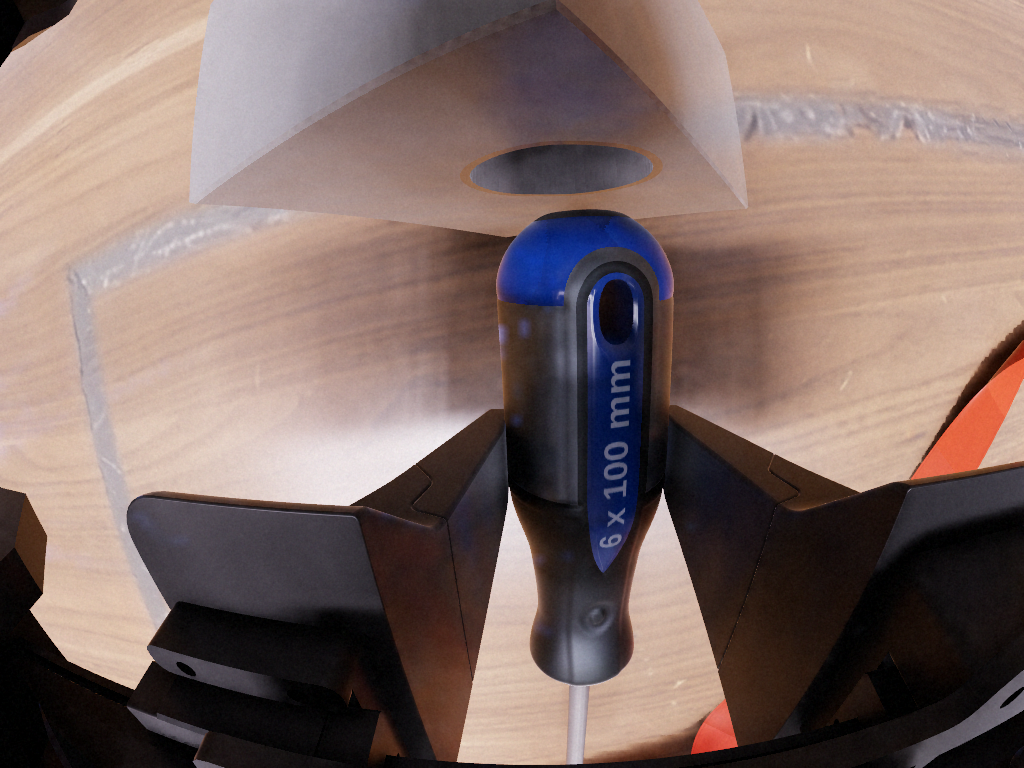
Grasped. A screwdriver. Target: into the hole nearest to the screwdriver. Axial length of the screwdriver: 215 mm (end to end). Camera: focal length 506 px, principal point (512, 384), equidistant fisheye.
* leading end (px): (582, 209)
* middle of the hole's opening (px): (561, 173)
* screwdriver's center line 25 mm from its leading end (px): (586, 338)
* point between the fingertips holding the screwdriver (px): (574, 430)
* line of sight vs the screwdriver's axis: 87°
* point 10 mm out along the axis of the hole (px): (565, 224)
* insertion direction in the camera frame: [-0.06, -0.99, -0.13]
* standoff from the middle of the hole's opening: 7.3 mm
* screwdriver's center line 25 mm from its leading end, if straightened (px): (590, 341)
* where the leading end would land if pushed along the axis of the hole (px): (580, 173)
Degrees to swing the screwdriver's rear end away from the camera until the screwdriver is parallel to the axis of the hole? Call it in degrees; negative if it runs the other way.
-9
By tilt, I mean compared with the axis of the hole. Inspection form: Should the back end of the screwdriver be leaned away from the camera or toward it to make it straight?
The back end should be leaned 9° toward the camera.
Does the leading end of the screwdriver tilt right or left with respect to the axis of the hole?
right
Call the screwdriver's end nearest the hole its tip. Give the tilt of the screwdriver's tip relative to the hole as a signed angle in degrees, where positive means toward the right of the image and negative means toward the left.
+2°
